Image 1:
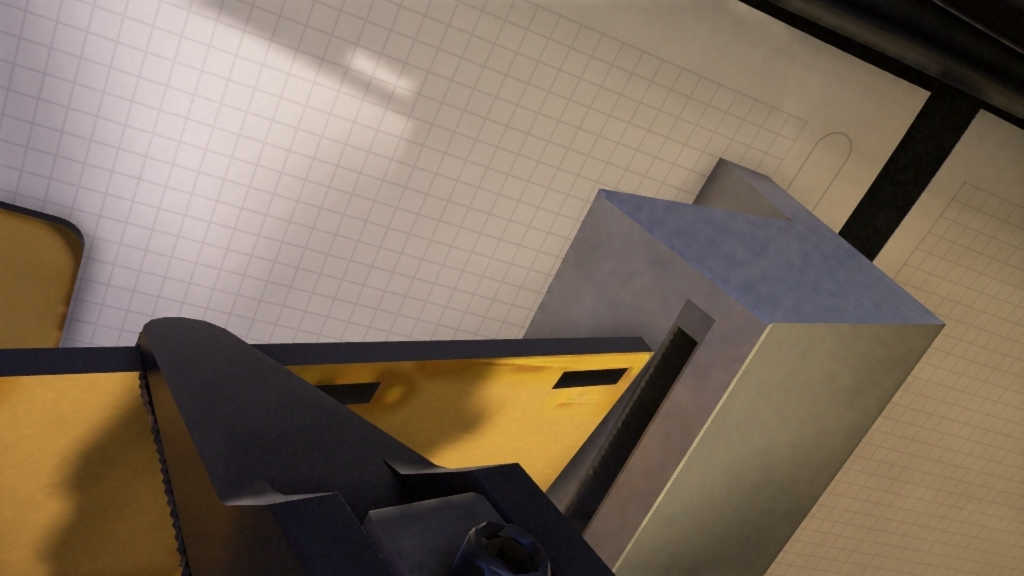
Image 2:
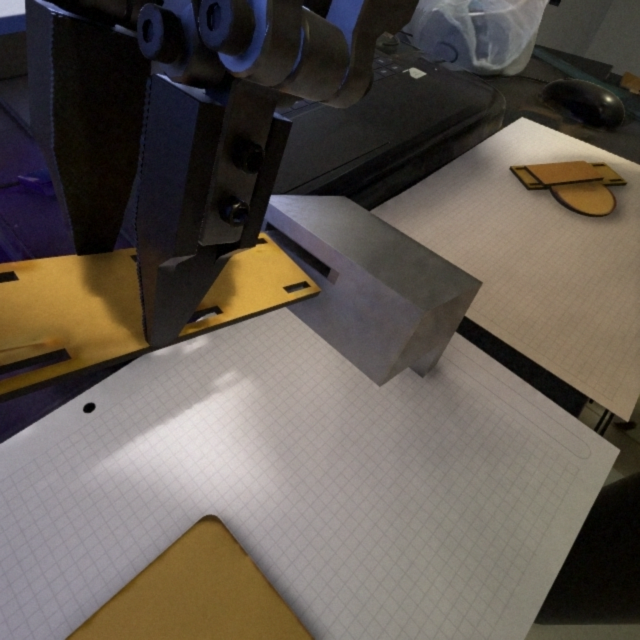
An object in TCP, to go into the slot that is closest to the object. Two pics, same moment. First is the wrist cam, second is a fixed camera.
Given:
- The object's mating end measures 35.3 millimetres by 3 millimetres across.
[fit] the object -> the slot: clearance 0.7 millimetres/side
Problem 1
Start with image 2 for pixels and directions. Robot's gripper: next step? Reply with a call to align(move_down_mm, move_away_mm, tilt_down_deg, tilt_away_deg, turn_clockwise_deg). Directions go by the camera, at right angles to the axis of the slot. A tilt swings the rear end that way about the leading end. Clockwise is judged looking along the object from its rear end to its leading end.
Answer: align(-5.2, -1.1, -2, 0, -9)
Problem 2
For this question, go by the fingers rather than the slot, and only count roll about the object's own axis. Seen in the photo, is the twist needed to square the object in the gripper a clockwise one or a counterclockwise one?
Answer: It's a counterclockwise twist.
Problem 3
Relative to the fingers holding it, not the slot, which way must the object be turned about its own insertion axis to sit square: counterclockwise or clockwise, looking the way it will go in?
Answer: Counterclockwise
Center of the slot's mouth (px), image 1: (626, 435)
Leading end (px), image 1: (584, 427)
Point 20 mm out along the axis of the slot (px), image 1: (532, 448)
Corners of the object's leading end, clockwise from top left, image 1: (644, 336), (657, 351), (531, 509), (521, 494)
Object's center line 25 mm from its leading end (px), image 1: (455, 443)
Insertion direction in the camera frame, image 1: [0.70, 0.03, 0.71]
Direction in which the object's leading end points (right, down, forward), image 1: [0.72, 0.02, 0.69]
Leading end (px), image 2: (290, 263)
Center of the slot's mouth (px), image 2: (296, 248)
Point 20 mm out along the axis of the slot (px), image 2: (258, 253)
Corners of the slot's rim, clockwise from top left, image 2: (267, 221), (331, 268), (327, 278), (264, 231)
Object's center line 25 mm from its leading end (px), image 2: (243, 273)
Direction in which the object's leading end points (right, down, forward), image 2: [0.61, -0.26, 0.75]
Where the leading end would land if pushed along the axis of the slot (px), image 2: (296, 262)
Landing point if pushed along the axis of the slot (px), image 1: (598, 426)
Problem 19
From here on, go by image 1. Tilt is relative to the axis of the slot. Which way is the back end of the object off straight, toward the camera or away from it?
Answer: Away from the camera, by 2°.
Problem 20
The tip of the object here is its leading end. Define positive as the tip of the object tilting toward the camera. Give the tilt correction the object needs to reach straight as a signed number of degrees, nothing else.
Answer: -2
